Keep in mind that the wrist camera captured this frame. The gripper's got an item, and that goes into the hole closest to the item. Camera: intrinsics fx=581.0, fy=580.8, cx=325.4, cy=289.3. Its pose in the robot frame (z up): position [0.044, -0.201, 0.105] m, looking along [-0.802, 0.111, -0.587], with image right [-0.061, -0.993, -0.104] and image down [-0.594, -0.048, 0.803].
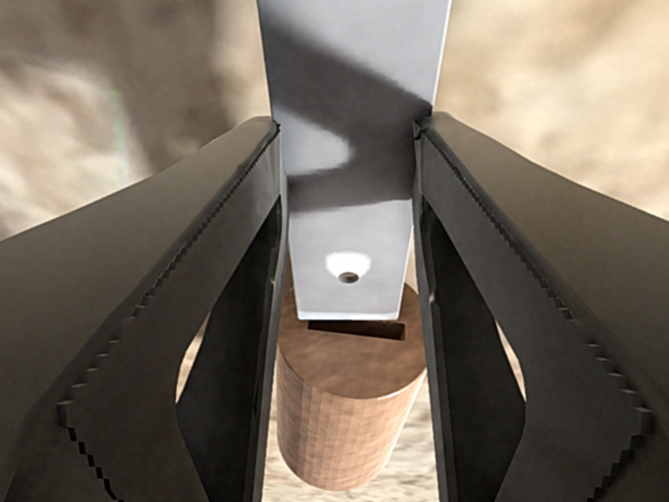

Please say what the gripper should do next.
Tilt the item's rear end 4 deg right and 5 deg farther from the camera, pivoting on its leading end. Twist it 5 deg clockwise, as seen from its rear end. Shift the item 2.6 mm right. Then push it straight in.
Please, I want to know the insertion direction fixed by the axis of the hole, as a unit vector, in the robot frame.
[-0.99, 0.13, 0.00]
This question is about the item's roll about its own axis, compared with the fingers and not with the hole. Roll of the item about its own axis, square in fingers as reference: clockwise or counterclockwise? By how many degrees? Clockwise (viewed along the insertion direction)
0 deg
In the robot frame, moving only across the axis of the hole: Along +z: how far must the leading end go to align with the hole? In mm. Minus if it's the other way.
-0.1
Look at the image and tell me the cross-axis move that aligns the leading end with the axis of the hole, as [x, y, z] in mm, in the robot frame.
[-0.3, -2.5, -0.1]
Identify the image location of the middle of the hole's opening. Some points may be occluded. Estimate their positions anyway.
(356, 326)
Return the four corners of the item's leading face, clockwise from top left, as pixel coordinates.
(298, 304), (396, 304), (397, 320), (297, 320)
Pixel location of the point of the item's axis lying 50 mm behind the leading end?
(350, 152)
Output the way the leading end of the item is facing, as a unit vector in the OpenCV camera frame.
[0.02, 0.53, 0.85]
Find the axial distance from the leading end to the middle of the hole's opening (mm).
5.5 mm
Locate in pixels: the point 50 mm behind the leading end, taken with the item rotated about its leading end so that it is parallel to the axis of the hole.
(377, 137)
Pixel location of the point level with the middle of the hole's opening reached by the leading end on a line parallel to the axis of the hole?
(345, 325)
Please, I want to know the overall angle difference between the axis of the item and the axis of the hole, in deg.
6 deg
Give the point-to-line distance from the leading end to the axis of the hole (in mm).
2.6 mm
